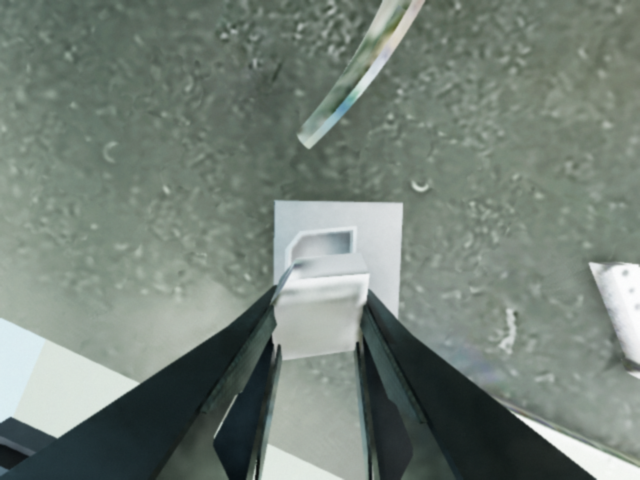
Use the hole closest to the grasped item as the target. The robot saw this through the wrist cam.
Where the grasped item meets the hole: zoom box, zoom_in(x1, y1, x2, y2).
zoom_in(220, 200, 400, 380)
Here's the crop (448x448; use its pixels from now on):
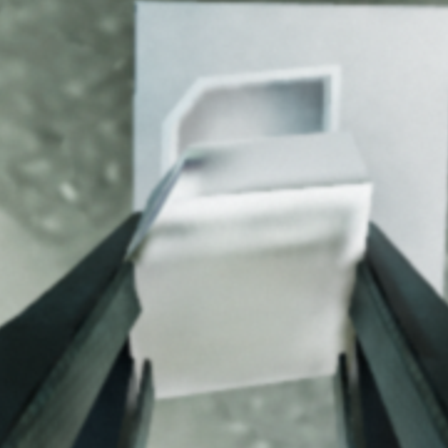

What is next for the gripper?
Swing the grasped item's tail end 12° up in the image, pivoting on its leading end. Move the grasped item 5.7 mm up in the image. Then slide it straight in.
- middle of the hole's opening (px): (248, 168)
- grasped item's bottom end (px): (246, 237)
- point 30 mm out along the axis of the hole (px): (247, 202)
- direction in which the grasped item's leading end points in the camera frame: [0.02, -0.29, 0.96]

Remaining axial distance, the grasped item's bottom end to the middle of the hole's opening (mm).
Can't tell exactly from nearly end-on: probably 22 to 36 mm. A side view would help.
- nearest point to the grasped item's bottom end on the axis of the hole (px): (246, 205)
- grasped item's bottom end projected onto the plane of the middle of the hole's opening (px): (247, 193)
